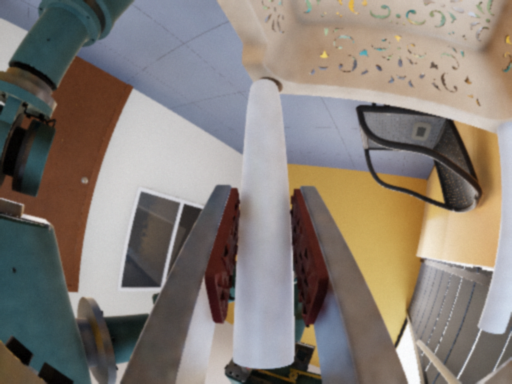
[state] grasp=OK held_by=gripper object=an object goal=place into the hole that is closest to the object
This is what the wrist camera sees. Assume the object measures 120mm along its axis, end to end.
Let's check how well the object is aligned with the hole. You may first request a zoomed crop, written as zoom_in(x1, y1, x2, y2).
zoom_in(180, 30, 340, 190)
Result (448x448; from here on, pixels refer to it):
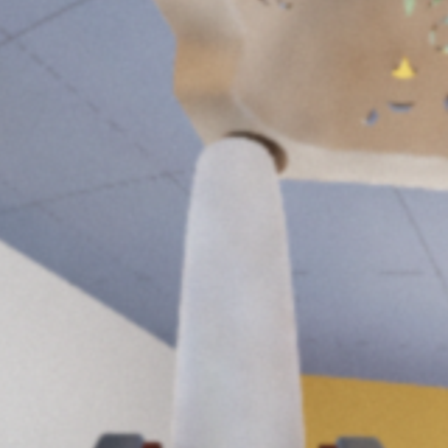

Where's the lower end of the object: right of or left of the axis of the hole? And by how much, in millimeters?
left, 2.2 mm

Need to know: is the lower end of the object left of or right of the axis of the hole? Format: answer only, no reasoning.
left

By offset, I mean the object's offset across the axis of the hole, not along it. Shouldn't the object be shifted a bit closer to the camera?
No

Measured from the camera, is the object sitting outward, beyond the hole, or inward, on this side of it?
Inward

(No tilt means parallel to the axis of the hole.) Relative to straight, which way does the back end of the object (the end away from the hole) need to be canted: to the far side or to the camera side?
Far side

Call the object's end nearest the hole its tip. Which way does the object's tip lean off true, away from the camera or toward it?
Away

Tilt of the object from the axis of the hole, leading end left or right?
left

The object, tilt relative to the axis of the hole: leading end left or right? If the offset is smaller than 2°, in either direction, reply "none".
left

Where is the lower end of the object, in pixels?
[235, 168]

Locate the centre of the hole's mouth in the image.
[251, 154]

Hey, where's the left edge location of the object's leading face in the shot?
[196, 161]

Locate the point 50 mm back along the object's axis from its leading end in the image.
[237, 372]

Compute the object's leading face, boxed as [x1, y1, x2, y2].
[196, 136, 274, 198]

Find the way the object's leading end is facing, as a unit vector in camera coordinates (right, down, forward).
[0.02, -0.87, 0.49]

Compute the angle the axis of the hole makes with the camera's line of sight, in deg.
55°

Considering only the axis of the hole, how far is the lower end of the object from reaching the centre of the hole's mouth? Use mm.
11.5 mm

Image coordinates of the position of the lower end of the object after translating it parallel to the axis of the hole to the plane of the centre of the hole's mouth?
[249, 124]

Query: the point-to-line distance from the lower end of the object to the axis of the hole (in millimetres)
10.6 mm
